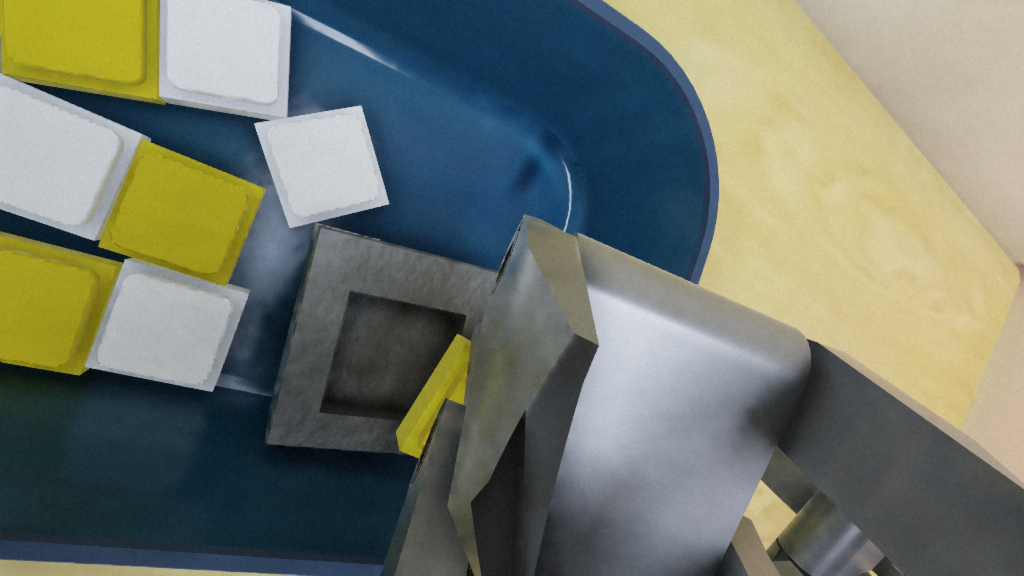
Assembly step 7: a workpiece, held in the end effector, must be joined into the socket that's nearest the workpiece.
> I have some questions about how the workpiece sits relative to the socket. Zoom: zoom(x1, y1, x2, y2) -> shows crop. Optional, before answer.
zoom(240, 150, 620, 530)
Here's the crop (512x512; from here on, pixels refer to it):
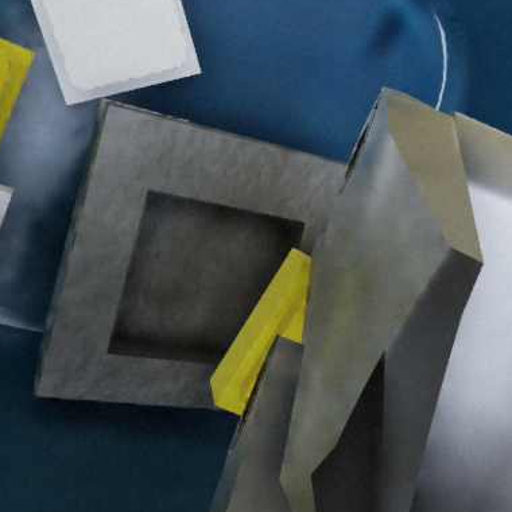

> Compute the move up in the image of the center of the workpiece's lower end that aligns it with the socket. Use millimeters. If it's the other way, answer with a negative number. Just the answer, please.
8.5

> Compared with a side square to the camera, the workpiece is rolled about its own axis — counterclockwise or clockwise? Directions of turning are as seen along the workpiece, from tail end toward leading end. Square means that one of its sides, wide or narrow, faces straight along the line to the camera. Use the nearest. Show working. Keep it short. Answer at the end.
Across its leading end, its midline runs from (275, 408) to (355, 280)
Square to the camera, that would run from (247, 385) to (379, 305)
So it's rolled about 31° counterclockwise
So: counterclockwise

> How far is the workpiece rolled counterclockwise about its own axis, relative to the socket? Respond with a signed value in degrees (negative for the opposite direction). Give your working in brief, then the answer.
Across its leading end, its midline runs from (275, 408) to (355, 280)
Matched to the socket, that would run from (294, 412) to (336, 274)
So it's rolled about 16° clockwise
So: -16

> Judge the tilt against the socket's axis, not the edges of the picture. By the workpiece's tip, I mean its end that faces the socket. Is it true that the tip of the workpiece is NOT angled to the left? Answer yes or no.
yes

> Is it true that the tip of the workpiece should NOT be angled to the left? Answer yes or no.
no

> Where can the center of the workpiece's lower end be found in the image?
(315, 344)

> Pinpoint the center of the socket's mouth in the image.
(210, 285)

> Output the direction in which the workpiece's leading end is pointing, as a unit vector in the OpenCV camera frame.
[-0.32, -0.22, 0.92]

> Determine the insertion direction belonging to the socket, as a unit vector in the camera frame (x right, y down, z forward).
[-0.40, -0.14, 0.90]

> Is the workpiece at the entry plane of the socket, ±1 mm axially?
no

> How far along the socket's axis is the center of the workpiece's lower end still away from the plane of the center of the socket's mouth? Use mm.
22.3 mm

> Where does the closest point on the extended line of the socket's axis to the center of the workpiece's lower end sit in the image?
(232, 317)

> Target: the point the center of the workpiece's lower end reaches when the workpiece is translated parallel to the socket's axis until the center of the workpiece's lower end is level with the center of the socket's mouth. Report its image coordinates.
(283, 310)
